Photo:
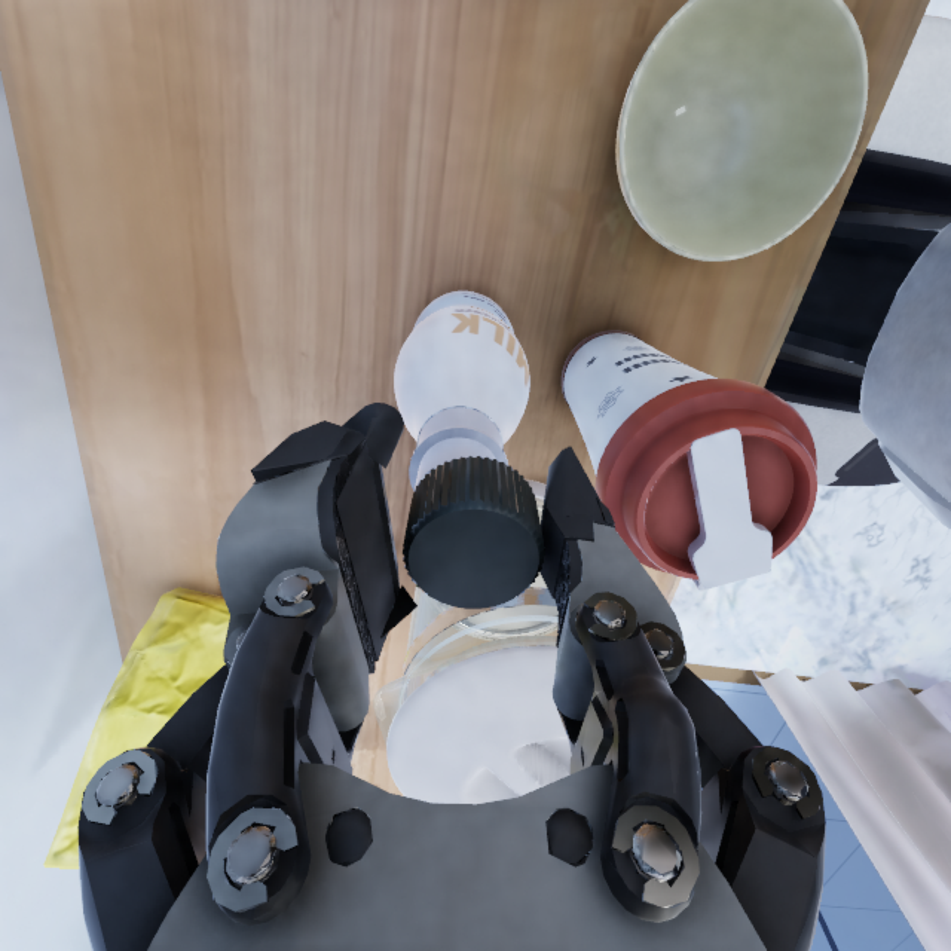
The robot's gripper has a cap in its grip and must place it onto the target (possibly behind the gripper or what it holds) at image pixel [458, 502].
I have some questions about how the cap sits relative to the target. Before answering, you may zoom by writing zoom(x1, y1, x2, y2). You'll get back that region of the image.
zoom(380, 380, 640, 640)
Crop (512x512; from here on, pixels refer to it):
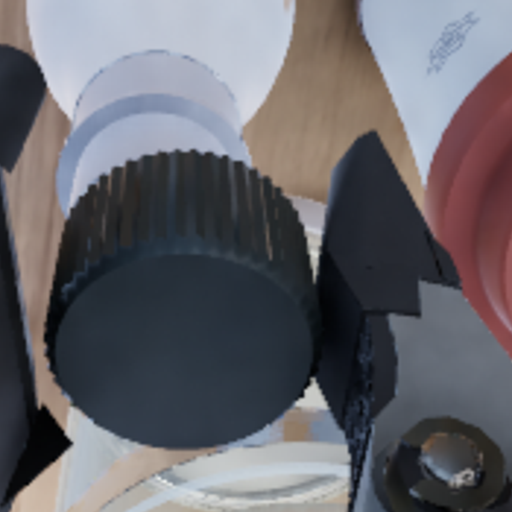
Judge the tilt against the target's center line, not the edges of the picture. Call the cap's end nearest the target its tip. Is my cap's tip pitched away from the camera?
No.
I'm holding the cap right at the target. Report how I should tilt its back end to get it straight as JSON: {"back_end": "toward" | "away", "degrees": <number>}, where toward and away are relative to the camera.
{"back_end": "toward", "degrees": 5}
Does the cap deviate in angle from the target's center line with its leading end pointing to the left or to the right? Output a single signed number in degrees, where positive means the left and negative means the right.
-1
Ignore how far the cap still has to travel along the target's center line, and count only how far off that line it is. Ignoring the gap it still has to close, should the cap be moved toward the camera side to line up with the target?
No
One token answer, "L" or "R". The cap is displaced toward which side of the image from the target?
R
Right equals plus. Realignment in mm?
-4.2 mm
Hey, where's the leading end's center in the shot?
(183, 255)
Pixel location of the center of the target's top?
(153, 240)
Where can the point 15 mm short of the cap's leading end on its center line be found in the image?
(183, 332)
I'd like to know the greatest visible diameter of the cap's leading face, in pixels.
247 px
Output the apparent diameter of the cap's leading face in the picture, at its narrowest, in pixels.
201 px
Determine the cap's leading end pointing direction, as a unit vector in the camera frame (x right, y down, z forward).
[0.00, -0.53, 0.85]
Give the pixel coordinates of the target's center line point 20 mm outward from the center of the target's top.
(150, 317)
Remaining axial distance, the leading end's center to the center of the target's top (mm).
17.8 mm
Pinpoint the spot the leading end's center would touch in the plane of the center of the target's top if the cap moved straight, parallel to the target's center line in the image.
(182, 192)
